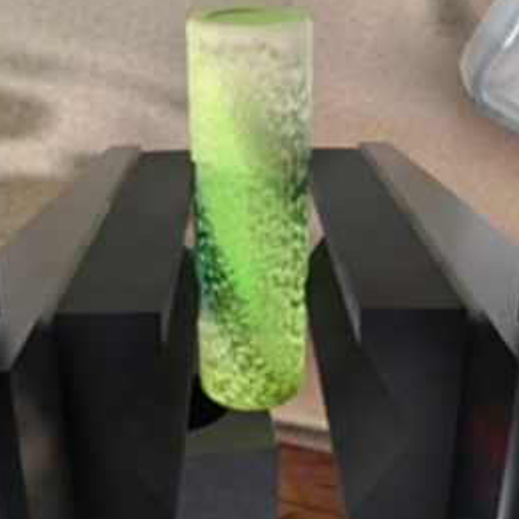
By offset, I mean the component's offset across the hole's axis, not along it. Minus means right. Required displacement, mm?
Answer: 10.8 mm

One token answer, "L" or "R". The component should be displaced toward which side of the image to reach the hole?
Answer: L

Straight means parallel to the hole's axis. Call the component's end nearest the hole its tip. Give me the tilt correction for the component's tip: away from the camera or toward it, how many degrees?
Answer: Away from the camera, 8°

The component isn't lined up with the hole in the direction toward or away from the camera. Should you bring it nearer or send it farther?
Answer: Farther
